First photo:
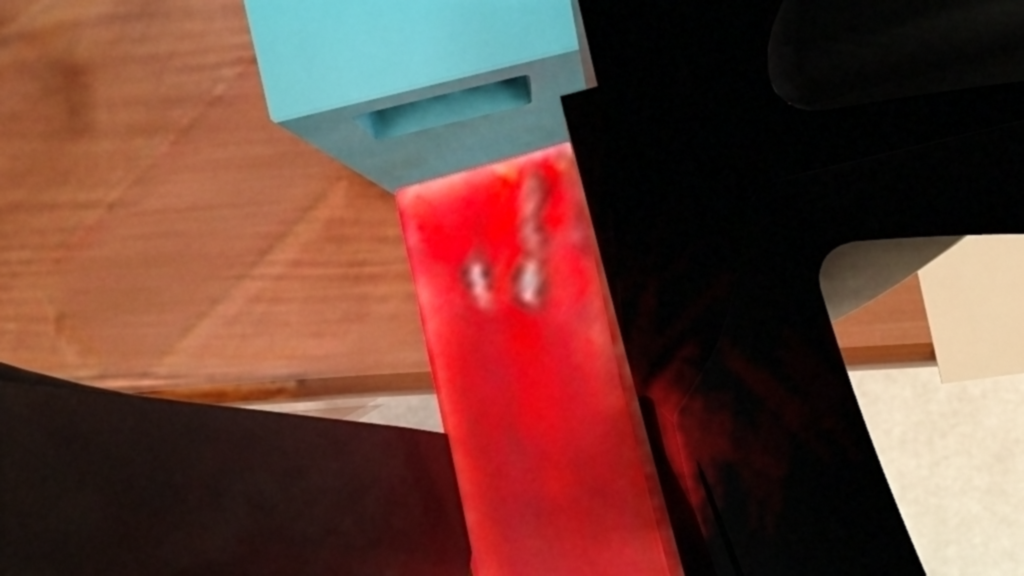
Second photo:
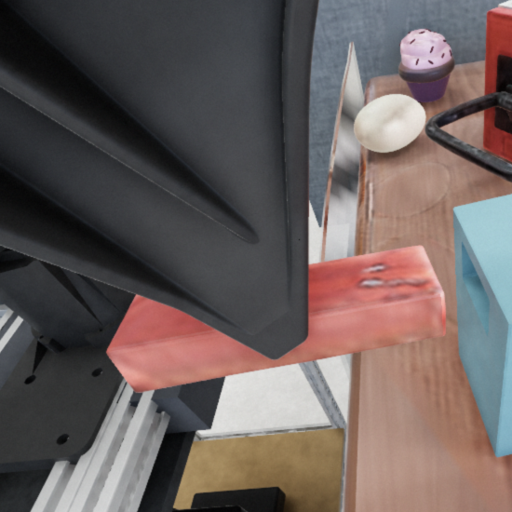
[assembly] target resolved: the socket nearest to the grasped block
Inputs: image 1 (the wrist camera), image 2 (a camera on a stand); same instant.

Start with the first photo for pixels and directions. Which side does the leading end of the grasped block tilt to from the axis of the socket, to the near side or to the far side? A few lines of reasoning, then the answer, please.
Leading end at x=492, y=172
50 mm back along its center line: x=564, y=499
If it were straight, that would be at x=565, y=492
The difference has a component of 7.2 px to the near side
At about 2.16 px/mm, that's 7.2 / 2.16 = 3.3 mm
Its back end leans asin(3.3 / 50) = 4° that way, so its leading end points to the far side
Answer: far side

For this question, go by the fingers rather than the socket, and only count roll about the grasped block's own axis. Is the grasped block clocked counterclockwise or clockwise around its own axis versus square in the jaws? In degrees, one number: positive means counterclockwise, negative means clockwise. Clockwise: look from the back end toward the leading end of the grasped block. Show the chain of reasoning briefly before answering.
Across its leading end, its midline runs from x=410, y=195 to x=580, y=148
Square in the fingers, that would run from x=409, y=195 to x=580, y=149
So it's rolled about 2° counterclockwise
Answer: 2

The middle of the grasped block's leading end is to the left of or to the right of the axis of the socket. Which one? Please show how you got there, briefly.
Leading end at x=492, y=172, socket at x=447, y=109
Gap along the axis ≈ 13.7 mm
Pushed straight in, it lands at x=473, y=85
Its miss has a component of 30.4 px right
Scale that way ≈ 6.26 px/mm
Offset = 30.4 / 6.26 = 4.9 mm
Answer: right

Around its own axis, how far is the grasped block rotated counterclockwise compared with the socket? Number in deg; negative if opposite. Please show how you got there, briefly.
Across its leading end, its midline runs from x=410, y=195 to x=580, y=148
Matched to the socket, that would run from x=405, y=193 to x=581, y=152
So it's rolled about 9° counterclockwise
Answer: 9

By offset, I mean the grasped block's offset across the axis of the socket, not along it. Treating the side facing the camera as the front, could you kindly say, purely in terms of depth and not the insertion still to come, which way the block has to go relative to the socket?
Toward the back

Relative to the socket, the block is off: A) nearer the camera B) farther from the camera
A

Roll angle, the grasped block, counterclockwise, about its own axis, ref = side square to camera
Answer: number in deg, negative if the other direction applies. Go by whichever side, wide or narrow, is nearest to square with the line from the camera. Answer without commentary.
11

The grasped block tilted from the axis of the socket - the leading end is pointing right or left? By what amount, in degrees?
0 deg
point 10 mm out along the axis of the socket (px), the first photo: x=460, y=168
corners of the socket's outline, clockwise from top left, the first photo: x=349, y=116, x=530, y=73, x=532, y=103, x=377, y=140
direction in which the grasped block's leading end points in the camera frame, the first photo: [-0.21, -0.97, 0.07]
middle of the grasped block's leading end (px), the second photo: x=435, y=288
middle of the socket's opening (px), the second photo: x=474, y=288
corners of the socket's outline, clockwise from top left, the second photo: x=461, y=240, x=489, y=300, x=488, y=337, x=462, y=278
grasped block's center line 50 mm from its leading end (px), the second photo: x=264, y=318
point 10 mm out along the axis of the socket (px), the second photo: x=444, y=295
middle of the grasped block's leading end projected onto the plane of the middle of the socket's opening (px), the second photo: x=480, y=277
